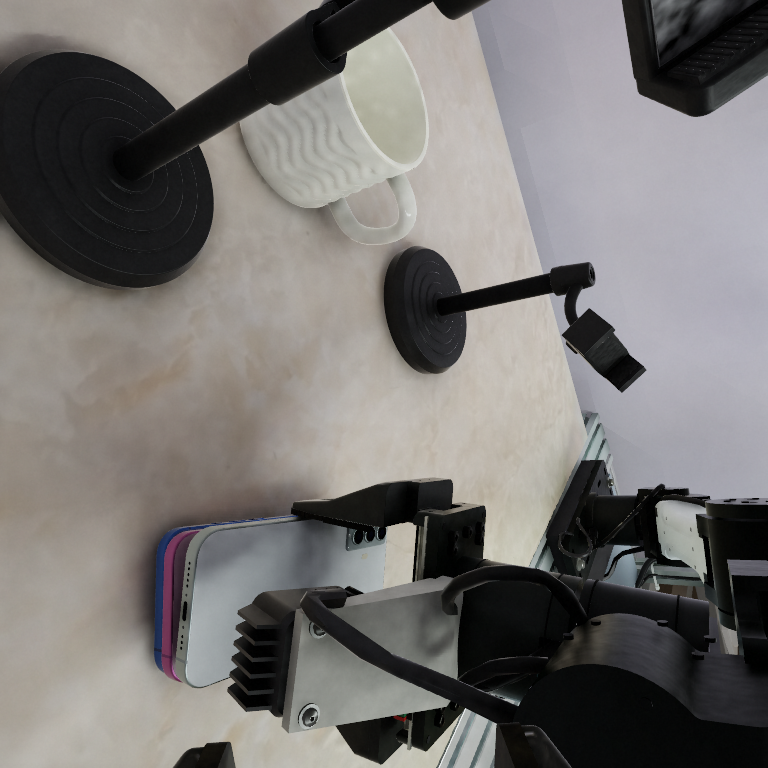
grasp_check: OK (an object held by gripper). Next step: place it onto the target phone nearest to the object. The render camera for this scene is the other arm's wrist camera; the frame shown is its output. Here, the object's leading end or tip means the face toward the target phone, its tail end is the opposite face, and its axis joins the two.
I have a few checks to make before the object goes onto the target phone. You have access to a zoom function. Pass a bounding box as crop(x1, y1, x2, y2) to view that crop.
crop(50, 368, 450, 768)
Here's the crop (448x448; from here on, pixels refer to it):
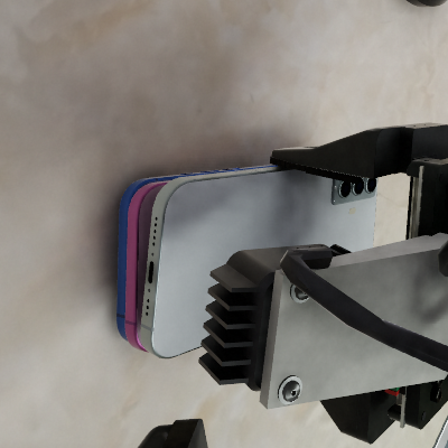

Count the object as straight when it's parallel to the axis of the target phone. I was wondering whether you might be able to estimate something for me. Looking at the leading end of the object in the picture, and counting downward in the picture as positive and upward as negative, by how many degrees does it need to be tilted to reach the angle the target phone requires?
+7°

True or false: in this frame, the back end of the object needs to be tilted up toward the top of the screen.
True

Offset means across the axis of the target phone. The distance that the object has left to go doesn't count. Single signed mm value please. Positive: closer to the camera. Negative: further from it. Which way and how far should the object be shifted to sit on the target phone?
-9.2

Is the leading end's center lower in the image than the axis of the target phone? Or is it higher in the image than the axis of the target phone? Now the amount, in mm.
2.5 mm higher

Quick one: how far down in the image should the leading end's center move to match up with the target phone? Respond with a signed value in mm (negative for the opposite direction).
2.5

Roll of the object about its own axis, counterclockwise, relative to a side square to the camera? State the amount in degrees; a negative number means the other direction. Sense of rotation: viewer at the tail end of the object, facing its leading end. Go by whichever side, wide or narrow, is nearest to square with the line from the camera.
20
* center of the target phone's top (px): (262, 242)
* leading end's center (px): (275, 238)
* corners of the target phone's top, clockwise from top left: (137, 185), (350, 161), (353, 283), (133, 362)
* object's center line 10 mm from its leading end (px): (290, 243)
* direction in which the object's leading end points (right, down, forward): [-0.81, -0.02, 0.59]
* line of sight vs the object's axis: 49°
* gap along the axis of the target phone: 17.4 mm
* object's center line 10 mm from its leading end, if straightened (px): (290, 240)
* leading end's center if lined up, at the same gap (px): (287, 245)
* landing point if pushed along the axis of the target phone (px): (250, 235)
